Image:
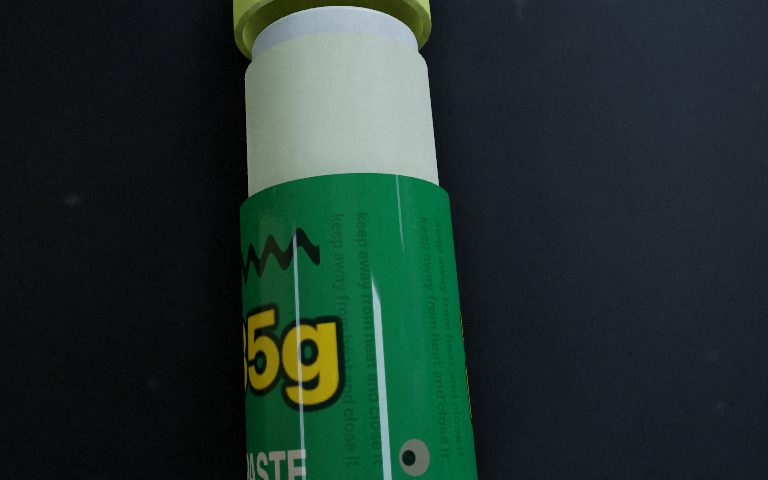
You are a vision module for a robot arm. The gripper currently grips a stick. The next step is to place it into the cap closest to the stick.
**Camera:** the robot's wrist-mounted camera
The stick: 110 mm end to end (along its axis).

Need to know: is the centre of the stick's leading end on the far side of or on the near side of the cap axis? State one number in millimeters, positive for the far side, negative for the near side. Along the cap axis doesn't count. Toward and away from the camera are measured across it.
-2.0
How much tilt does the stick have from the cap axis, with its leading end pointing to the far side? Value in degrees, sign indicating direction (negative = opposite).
1
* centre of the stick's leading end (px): (335, 49)
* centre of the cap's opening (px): (333, 37)
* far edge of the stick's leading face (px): (337, 86)
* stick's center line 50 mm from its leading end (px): (356, 385)
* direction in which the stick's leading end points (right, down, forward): [-0.07, -0.96, 0.25]
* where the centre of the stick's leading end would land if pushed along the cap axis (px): (333, 30)
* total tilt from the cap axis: 1°
